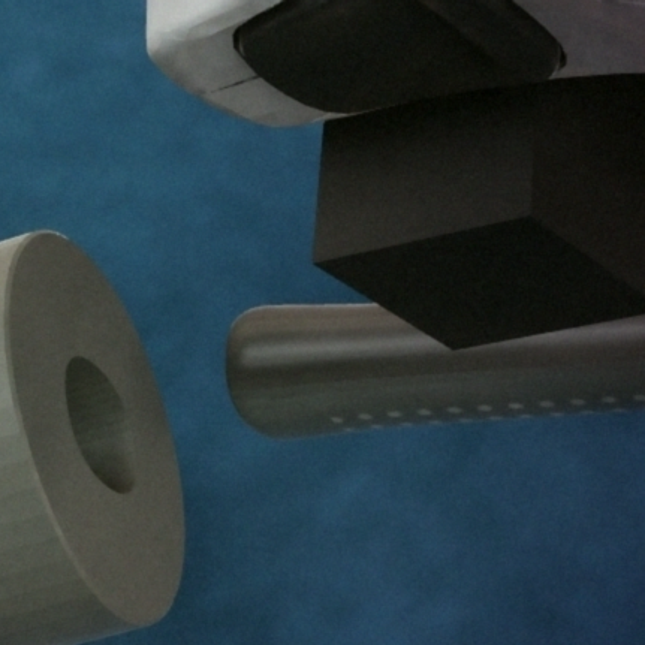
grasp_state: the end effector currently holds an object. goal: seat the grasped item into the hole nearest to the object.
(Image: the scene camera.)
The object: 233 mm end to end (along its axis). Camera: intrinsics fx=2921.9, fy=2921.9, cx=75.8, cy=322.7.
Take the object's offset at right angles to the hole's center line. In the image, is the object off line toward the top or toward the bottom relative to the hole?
Toward the top

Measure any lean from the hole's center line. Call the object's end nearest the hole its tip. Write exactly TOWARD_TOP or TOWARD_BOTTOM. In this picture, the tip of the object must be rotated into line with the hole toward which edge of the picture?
TOWARD_BOTTOM

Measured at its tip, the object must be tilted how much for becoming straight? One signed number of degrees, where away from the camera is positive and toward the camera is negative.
-6.2°

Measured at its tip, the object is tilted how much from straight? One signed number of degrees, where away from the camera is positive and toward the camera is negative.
+6.2°

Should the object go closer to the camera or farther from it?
Farther

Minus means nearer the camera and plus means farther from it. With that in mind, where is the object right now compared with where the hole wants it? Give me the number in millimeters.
-7.3 mm

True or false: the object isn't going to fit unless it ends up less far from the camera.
False
